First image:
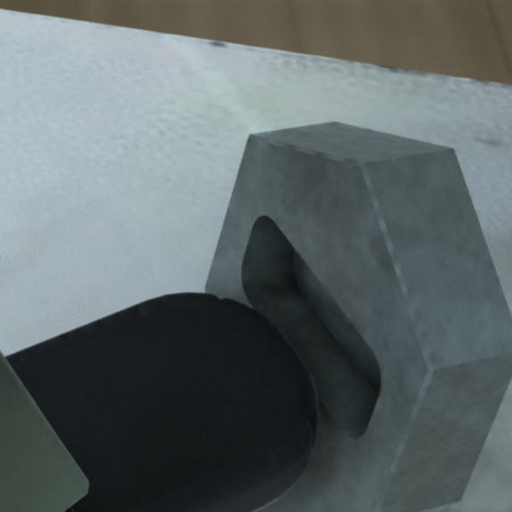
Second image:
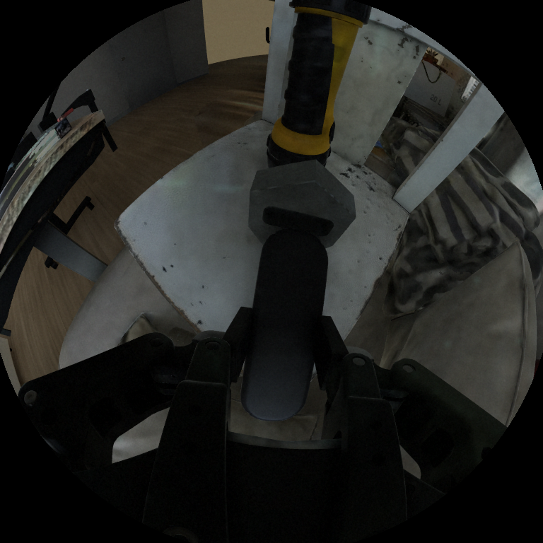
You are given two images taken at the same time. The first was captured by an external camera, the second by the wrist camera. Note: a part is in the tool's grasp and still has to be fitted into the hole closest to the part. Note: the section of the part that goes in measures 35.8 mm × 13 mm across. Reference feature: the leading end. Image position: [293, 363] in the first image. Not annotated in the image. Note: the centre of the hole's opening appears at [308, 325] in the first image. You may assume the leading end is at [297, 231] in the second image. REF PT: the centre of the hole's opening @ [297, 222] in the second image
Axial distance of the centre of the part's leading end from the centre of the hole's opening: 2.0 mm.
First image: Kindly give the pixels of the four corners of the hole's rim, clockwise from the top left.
[259, 202], [388, 371], [358, 452], [235, 283]

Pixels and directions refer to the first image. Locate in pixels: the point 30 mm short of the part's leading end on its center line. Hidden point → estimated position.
[125, 434]

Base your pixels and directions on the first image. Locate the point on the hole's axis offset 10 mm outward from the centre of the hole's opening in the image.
[253, 336]

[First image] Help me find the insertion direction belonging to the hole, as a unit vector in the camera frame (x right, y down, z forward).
[0.86, -0.15, 0.49]

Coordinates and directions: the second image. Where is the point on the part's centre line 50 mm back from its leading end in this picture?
[286, 318]

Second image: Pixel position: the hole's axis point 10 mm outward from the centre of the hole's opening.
[296, 236]

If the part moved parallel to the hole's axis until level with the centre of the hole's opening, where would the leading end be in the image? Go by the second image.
[298, 228]

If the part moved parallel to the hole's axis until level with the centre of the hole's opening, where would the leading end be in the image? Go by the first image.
[303, 361]

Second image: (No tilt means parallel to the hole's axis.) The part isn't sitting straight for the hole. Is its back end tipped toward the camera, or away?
Away

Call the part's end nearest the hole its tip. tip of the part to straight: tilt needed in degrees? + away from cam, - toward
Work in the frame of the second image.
+13°

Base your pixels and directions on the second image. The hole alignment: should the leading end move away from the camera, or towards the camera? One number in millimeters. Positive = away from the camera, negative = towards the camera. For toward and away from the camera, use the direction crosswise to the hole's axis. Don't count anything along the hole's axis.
-6

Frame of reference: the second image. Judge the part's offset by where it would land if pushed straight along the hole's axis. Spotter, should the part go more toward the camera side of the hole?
Yes

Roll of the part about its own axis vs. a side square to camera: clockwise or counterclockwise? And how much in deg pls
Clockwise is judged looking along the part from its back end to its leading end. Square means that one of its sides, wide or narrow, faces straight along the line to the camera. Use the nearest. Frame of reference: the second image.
Clockwise, 14°

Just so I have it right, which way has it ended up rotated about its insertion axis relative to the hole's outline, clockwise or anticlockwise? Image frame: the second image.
Clockwise

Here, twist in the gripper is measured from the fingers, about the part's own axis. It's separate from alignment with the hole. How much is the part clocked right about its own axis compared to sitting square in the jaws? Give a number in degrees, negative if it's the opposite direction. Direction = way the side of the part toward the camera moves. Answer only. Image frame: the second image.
10

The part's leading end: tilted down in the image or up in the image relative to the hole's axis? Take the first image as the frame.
Up

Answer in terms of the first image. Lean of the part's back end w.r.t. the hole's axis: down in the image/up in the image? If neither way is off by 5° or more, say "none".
Down
